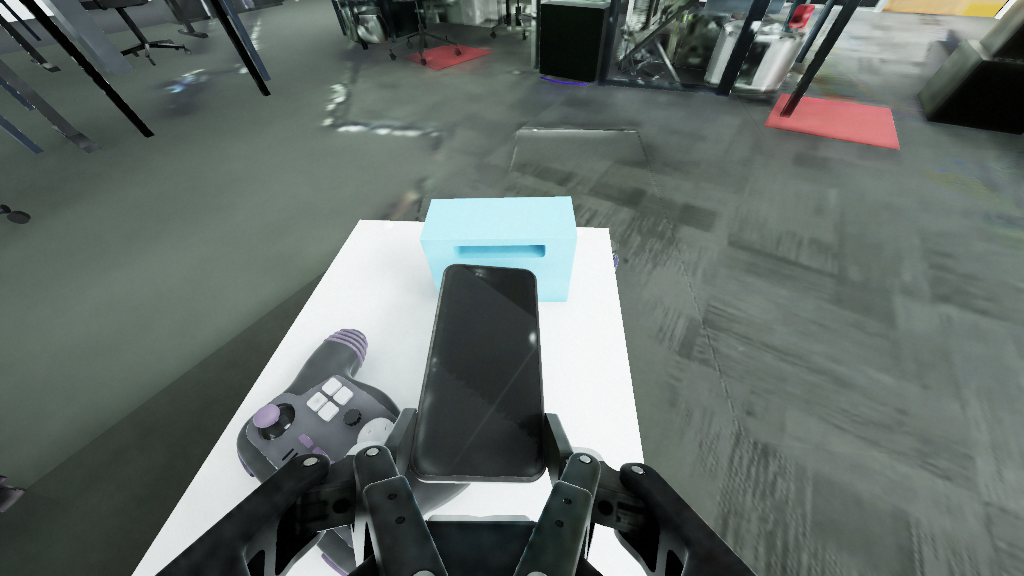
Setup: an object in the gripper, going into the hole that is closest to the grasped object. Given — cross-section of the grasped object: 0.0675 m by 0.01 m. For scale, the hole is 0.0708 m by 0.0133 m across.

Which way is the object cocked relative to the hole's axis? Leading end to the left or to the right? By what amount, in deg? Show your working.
Leading end at [490, 269]
50 mm back along its center line: [487, 327]
If it were straight, that would be at [486, 326]
The difference has a component of 1.3 px to the right
At about 1.56 px/mm, that's 1.3 / 1.56 = 0.8 mm
Its rear end leans asin(0.8 / 50) = 1° that way, so its leading end points to the left
Final answer: 1° left
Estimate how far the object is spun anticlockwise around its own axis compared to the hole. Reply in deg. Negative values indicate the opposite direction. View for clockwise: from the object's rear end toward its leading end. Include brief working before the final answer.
Across its leading end, its midline runs from [452, 266] to [529, 272]
Matched to the hole, that would run from [452, 270] to [529, 268]
So it's rolled about 8° clockwise
Final answer: -8
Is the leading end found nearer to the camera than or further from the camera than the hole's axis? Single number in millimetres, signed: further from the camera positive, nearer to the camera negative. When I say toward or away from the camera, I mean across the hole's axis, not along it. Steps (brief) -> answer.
Leading end at [490, 269], hole at [499, 251]
Gap along the axis ≈ 17.0 mm
Pushed straight in, it lands at [492, 253]
Its miss has a component of 2.2 px further from the camera
Scale that way ≈ 0.93 px/mm
Offset = 2.2 / 0.93 = 2.4 mm
Final answer: 2.4
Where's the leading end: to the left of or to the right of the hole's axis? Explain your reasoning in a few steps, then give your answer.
Leading end at [490, 269], hole at [499, 251]
Gap along the axis ≈ 17.0 mm
Pushed straight in, it lands at [492, 253]
Its miss has a component of 7.3 px to the left
Scale that way ≈ 1.29 px/mm
Offset = 7.3 / 1.29 = 5.7 mm
Final answer: left
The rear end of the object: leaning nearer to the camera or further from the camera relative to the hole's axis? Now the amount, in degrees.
1° further
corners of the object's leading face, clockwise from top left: [451, 262], [530, 268], [528, 276], [452, 270]
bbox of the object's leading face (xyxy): [451, 262, 530, 276]
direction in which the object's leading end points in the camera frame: [0.00, -0.78, 0.62]
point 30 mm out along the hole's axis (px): [497, 281]
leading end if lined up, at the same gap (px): [498, 267]
